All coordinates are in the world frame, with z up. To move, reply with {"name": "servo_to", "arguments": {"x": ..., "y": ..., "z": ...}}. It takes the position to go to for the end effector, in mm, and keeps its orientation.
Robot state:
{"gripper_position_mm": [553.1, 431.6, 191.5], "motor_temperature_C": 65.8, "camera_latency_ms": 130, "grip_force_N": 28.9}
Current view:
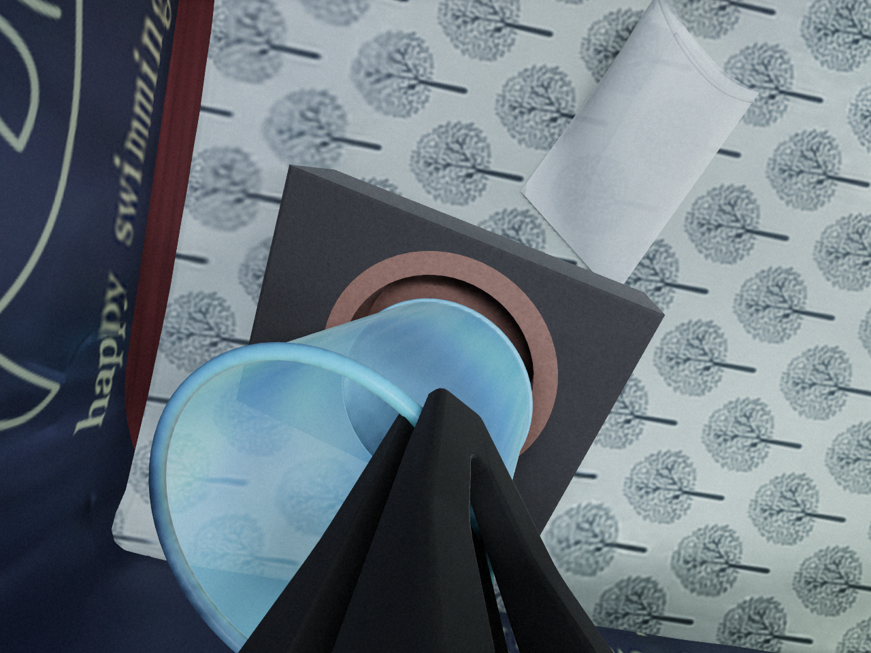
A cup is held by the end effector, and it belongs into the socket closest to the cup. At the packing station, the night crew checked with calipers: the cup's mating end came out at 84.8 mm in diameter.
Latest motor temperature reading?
65.8 C
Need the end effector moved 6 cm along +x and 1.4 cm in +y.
{"name": "servo_to", "arguments": {"x": 613.1, "y": 445.6, "z": 191.5}}
